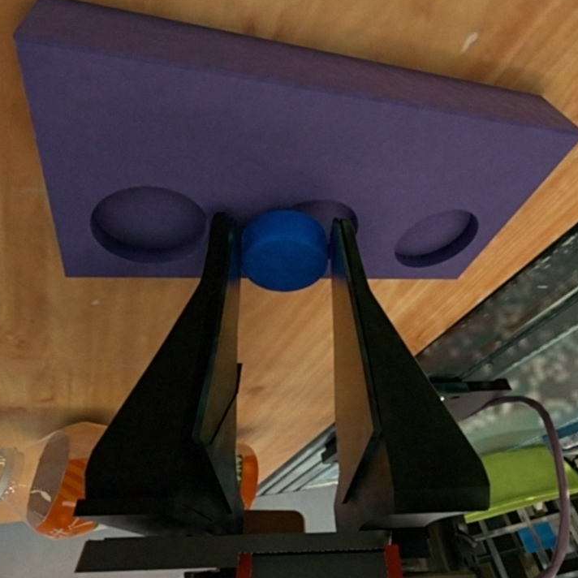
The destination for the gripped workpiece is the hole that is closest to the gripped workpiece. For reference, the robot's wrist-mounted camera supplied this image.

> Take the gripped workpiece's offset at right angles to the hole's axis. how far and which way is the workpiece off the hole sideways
10.2 mm left
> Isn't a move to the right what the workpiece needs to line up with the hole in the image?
Yes
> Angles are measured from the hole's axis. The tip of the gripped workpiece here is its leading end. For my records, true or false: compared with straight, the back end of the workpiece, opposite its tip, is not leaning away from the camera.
True
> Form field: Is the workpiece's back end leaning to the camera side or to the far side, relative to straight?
The back end leans 5° to the camera side.
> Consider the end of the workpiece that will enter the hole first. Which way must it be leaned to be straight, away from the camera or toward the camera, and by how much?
Toward the camera, 5°
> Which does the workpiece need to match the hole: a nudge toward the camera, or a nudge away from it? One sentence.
It needs a nudge away from the camera.
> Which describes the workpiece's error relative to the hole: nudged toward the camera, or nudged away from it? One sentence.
It's nudged toward the camera.
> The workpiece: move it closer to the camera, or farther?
Farther
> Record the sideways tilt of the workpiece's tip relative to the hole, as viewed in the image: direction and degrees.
Right, 9°
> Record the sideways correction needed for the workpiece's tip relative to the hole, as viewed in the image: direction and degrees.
Left, 9°
